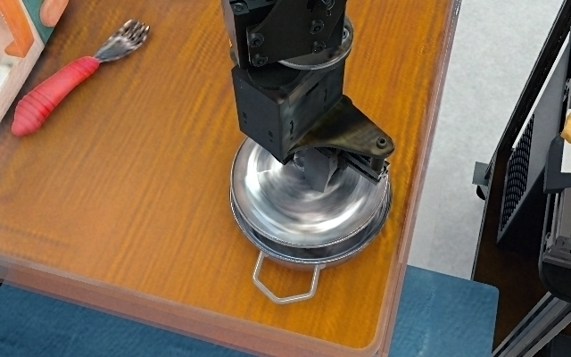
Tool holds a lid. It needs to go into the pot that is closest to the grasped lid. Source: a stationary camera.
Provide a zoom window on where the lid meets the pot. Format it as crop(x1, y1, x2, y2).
crop(140, 70, 420, 350)
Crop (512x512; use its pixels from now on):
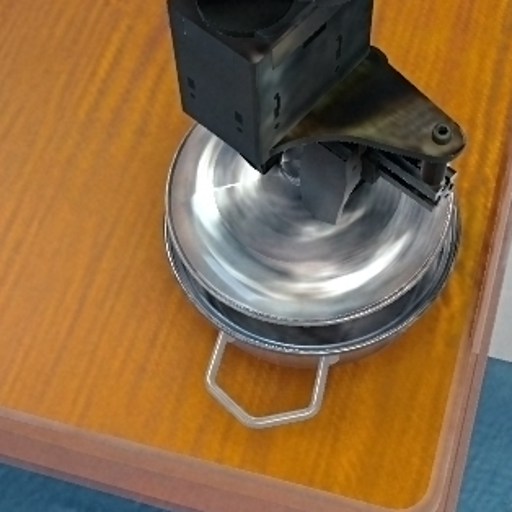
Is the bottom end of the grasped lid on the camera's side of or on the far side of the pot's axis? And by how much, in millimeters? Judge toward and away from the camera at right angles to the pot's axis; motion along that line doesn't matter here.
Far side, 4 mm
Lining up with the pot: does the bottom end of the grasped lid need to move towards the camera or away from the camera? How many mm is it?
Towards, 4 mm
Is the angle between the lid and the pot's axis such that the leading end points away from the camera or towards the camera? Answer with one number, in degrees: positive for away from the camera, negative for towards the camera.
3
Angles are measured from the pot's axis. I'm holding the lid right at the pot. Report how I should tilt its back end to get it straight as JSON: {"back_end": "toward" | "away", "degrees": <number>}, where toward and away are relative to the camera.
{"back_end": "away", "degrees": 3}
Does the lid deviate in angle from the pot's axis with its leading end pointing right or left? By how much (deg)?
Right, 3°
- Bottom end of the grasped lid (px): (311, 194)
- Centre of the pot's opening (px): (311, 217)
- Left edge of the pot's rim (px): (167, 218)
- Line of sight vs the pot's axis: 30°
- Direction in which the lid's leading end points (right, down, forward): [0.09, 0.47, 0.88]
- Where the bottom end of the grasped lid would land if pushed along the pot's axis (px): (311, 207)
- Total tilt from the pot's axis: 4°
